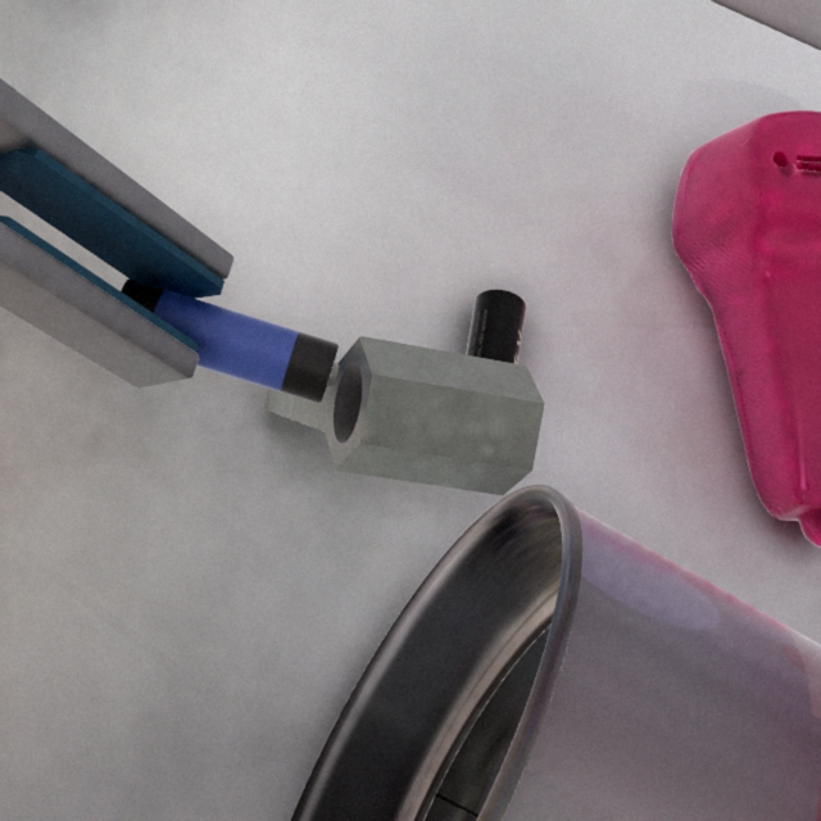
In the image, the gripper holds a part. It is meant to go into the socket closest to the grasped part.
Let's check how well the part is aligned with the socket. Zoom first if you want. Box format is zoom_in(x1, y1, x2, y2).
zoom_in(40, 190, 380, 530)
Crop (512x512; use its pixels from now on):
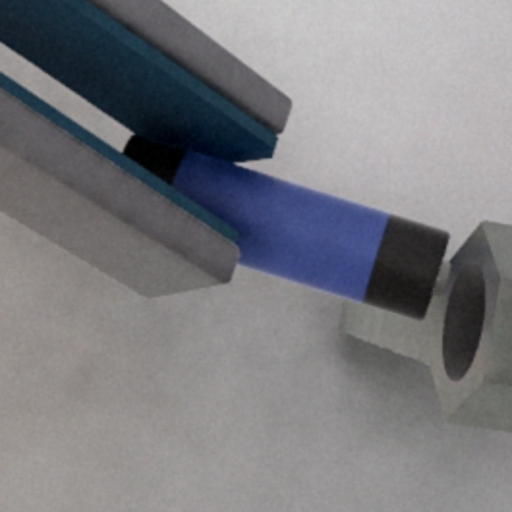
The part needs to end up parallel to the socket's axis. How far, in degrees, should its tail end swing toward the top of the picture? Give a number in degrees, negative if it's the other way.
-8
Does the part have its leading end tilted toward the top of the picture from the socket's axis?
No
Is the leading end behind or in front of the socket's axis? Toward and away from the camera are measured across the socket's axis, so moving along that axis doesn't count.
Behind
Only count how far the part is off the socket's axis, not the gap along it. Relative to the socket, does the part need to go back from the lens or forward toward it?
Forward toward the lens, 6 mm.
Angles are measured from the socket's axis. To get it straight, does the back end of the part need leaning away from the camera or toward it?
Toward the camera
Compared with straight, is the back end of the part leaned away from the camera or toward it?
Away from the camera
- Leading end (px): (446, 280)
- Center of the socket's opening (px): (463, 321)
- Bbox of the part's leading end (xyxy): [433, 236, 460, 323]
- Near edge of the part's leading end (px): (447, 277)
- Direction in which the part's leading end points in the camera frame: [0.95, 0.30, 0.04]
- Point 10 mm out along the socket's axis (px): (398, 310)
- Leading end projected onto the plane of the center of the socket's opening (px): (455, 281)
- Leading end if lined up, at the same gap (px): (454, 319)
